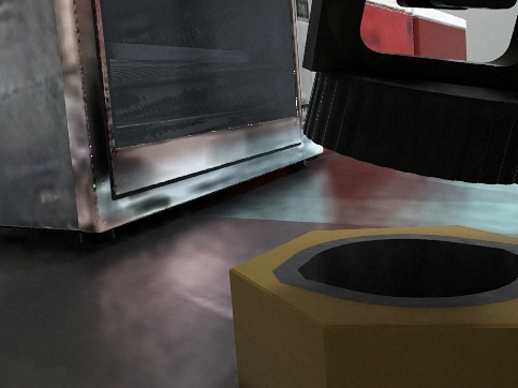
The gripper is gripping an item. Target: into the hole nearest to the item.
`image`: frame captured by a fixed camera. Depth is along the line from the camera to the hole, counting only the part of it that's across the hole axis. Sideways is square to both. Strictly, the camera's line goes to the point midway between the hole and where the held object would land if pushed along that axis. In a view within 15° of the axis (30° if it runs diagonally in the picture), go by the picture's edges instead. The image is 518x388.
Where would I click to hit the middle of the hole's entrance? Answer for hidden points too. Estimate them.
(407, 263)
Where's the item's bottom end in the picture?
(410, 149)
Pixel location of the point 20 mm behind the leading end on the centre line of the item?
(425, 88)
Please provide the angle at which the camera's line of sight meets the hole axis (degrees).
73.1
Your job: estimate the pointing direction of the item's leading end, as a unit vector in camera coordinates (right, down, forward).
[-0.11, 0.95, 0.28]
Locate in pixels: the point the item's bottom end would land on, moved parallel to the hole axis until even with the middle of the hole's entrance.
(416, 281)
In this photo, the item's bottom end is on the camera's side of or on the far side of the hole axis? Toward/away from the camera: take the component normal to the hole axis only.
camera's side
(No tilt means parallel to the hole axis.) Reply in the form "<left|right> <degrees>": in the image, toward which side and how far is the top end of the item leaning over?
right 14.8
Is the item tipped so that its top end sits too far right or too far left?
right
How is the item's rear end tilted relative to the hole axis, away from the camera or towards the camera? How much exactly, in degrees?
5.3° towards
